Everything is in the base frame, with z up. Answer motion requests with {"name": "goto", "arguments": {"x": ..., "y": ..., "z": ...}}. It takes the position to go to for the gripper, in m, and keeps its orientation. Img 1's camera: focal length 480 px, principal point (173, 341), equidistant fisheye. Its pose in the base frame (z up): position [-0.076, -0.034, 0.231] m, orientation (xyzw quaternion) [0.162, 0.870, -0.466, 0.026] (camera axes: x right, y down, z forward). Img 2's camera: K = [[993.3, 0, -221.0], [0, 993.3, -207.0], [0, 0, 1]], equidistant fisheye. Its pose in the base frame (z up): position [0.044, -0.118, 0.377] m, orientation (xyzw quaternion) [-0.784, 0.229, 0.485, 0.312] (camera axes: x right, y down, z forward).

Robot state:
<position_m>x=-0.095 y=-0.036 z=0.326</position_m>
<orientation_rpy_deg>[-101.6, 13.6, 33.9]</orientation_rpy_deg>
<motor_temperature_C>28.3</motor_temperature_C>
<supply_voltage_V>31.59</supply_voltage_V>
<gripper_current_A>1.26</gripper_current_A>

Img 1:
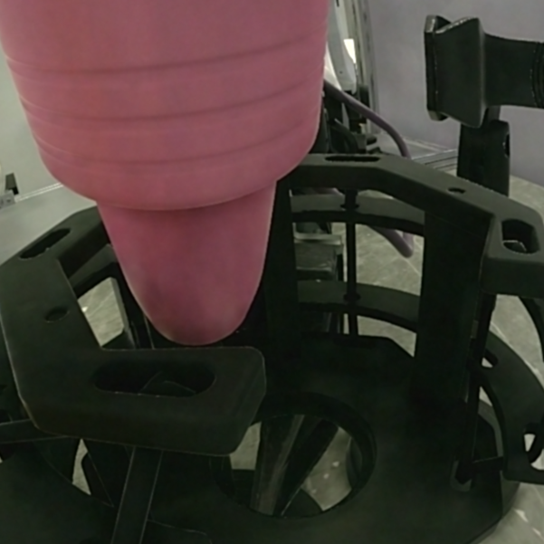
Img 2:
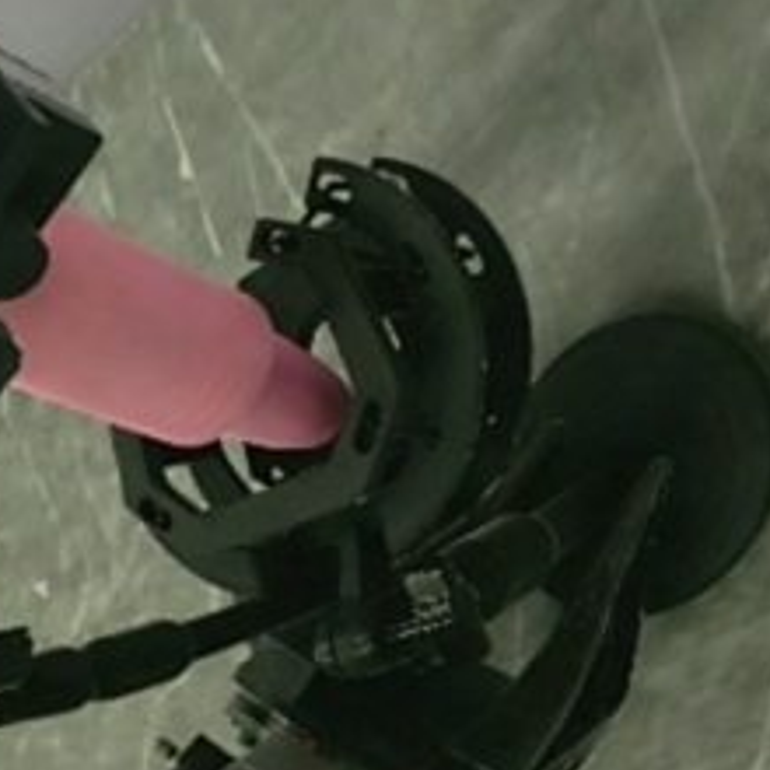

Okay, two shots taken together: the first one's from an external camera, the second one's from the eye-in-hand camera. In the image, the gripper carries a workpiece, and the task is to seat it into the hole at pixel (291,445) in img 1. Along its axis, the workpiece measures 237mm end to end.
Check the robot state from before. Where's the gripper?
x=-0.095 y=-0.036 z=0.326
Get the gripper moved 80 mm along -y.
{"name": "goto", "arguments": {"x": -0.095, "y": -0.116, "z": 0.326}}
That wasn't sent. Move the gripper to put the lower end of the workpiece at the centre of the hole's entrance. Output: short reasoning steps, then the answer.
Now at x=-0.095 y=-0.036 z=0.326
Move by x=-0.010 y=0.012 z=-0.028
x: -0.095 - 0.010 = -0.105
y: -0.036 + 0.012 = -0.024
z: 0.326 - 0.028 = 0.298
Final answer: {"name": "goto", "arguments": {"x": -0.105, "y": -0.024, "z": 0.298}}
